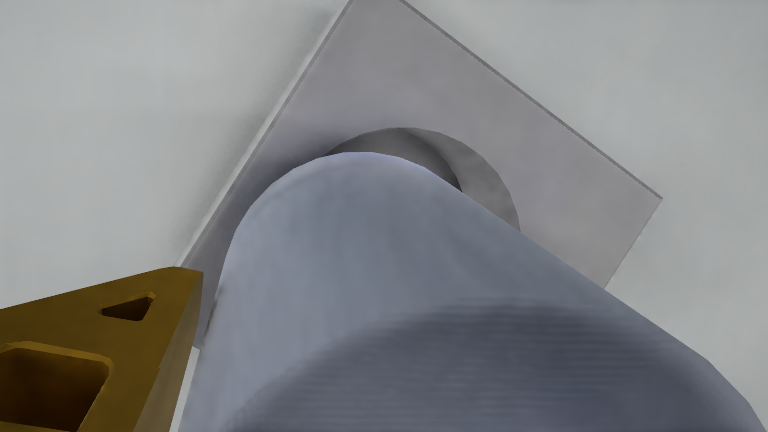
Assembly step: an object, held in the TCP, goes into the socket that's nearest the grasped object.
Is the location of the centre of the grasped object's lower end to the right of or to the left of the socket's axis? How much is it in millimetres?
left, 11.9 mm
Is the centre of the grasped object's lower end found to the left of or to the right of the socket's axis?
left
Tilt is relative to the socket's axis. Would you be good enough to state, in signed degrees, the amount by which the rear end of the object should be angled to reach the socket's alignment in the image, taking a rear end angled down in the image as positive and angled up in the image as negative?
+2.8°
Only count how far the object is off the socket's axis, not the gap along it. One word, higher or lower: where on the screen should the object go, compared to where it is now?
higher
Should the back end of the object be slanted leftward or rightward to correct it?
It should be slanted rightward.
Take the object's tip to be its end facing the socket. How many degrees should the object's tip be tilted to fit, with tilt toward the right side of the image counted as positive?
-5.4°
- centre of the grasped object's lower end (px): (359, 283)
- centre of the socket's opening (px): (402, 257)
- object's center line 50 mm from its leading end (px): (391, 366)
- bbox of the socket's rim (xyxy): [271, 127, 521, 378]
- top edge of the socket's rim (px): (402, 126)
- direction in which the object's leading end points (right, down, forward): [-0.13, -0.12, 0.99]
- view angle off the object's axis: 14.1 degrees
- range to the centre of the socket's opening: 14.2 cm
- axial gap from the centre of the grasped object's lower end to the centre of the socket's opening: 9.0 mm
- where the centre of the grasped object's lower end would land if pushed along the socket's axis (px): (352, 272)
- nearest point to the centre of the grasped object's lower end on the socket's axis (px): (412, 266)
